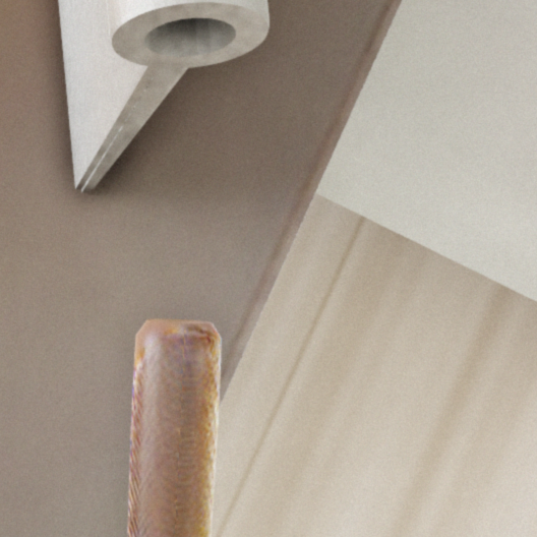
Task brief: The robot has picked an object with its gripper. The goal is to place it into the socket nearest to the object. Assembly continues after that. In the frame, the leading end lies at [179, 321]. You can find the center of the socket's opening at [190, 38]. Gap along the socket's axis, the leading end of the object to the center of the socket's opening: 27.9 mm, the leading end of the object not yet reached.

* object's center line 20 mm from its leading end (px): [170, 521]
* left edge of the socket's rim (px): [143, 42]
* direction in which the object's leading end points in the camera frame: [0.05, -0.99, -0.10]
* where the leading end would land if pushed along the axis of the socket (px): [153, 40]
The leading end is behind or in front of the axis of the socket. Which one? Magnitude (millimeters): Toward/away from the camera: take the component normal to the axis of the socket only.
in front, 0.4 mm
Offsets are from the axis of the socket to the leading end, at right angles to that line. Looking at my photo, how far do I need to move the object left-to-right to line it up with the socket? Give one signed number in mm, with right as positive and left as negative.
+3.6 mm
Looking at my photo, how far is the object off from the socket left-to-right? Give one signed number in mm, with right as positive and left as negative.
-3.6 mm
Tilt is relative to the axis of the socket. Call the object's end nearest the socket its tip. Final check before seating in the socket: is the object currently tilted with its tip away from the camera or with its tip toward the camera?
It is tilted with its tip 8° toward the camera.
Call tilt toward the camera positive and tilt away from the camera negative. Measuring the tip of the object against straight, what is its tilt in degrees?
+8°
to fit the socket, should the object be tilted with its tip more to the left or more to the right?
left
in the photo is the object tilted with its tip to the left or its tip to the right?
right
